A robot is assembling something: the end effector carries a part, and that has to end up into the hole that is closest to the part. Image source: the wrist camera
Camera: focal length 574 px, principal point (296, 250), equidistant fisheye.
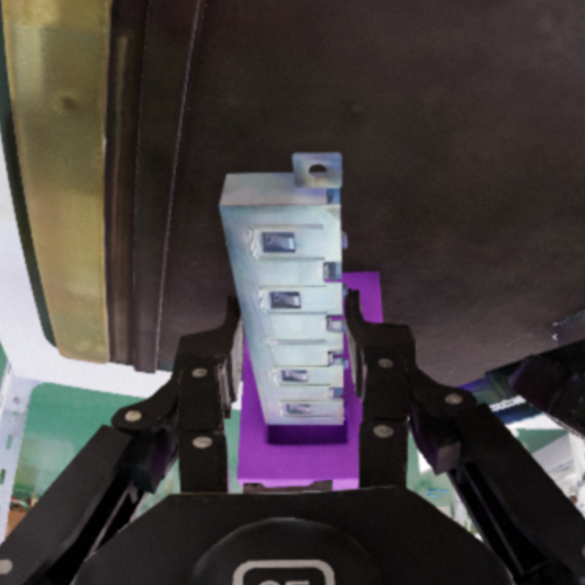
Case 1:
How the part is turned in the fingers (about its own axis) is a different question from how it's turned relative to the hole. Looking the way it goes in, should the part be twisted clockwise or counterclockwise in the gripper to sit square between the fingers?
It should be twisted counterclockwise in the gripper.

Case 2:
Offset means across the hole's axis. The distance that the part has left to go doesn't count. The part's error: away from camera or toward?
Away from the camera.

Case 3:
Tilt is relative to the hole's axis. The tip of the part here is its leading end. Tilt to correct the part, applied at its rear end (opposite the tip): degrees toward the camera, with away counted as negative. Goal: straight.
10.5°
